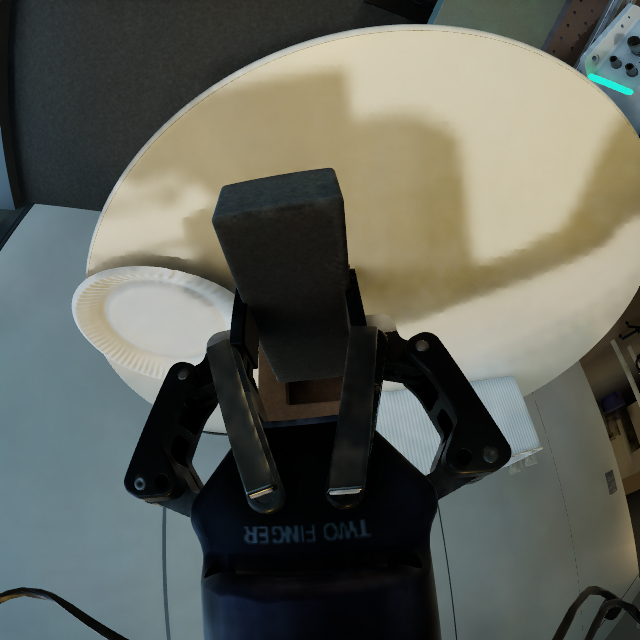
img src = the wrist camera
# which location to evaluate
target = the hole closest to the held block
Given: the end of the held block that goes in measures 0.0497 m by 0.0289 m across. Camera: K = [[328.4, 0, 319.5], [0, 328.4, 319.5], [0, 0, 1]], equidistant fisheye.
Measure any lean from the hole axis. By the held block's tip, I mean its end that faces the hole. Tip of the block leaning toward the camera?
Yes
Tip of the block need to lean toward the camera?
No
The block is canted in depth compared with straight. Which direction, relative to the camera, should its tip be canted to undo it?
Away from the camera
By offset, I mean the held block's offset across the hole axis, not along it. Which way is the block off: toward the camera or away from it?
Away from the camera, 2.3 mm.
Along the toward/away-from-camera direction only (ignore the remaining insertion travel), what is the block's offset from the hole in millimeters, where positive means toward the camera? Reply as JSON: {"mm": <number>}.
{"mm": -2.3}
